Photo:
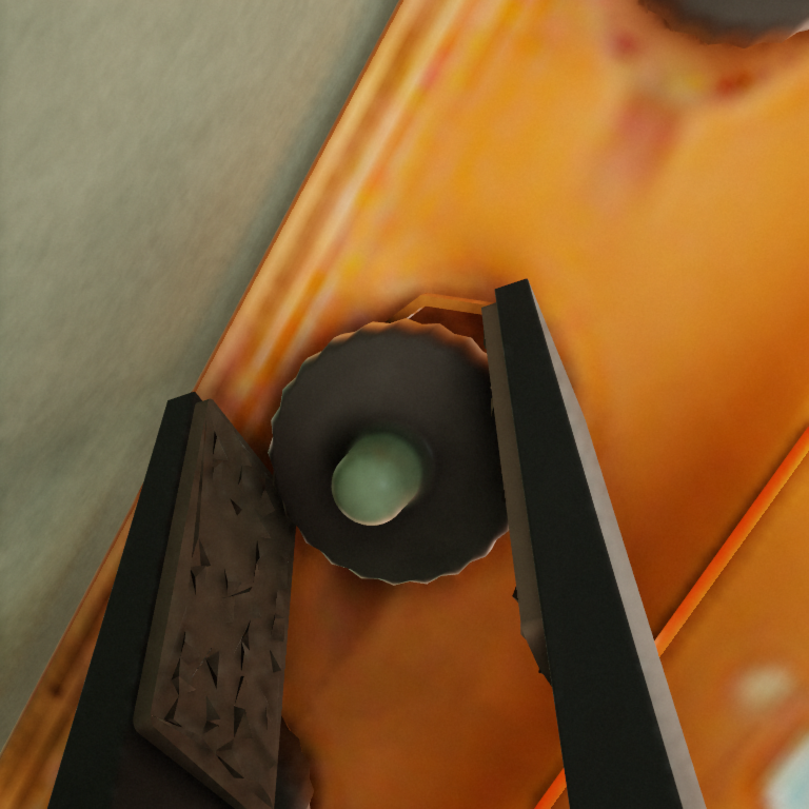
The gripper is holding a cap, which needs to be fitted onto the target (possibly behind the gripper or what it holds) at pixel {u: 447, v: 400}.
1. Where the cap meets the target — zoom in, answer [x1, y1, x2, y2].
[210, 220, 680, 690]
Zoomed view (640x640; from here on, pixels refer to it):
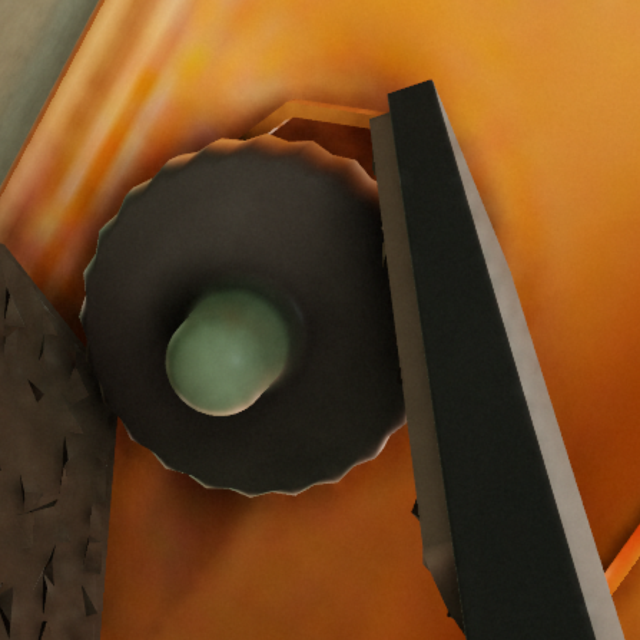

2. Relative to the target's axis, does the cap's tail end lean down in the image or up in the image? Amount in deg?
down, 2°

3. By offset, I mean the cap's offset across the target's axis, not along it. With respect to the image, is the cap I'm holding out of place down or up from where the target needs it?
down

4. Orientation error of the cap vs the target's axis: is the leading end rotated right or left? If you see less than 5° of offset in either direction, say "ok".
ok

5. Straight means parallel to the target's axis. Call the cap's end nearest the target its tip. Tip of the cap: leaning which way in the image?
Right

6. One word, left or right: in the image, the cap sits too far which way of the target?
left

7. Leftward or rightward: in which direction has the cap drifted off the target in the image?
Leftward

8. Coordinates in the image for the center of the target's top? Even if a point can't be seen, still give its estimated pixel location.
[322, 245]

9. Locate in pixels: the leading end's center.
[268, 306]

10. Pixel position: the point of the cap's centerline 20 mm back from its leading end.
[221, 358]

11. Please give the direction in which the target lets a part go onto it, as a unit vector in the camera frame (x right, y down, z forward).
[0.16, -0.17, 0.97]

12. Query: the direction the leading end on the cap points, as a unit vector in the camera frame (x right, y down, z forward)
[0.21, -0.19, 0.96]

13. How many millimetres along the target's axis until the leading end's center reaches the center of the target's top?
Hard to tell when looking along the axis: probably 0 to 8 mm. A look from the side would help.

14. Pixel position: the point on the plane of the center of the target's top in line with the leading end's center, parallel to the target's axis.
[273, 300]

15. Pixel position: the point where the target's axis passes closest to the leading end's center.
[319, 250]
